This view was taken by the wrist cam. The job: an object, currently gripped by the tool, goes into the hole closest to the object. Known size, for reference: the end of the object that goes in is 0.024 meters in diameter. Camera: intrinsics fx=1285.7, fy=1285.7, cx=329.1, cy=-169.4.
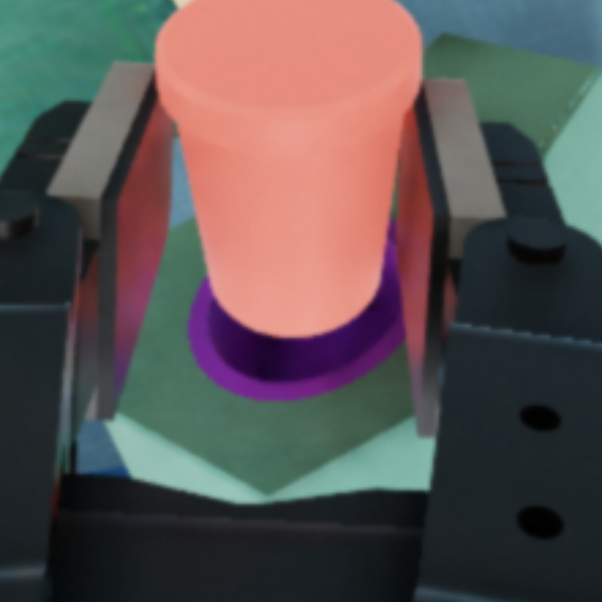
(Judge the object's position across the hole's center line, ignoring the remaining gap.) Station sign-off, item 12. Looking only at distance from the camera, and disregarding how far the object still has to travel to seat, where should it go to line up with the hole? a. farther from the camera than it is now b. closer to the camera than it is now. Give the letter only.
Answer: a
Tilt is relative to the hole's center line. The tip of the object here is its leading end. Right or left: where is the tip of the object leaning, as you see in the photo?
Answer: left
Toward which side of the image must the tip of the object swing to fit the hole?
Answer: Right
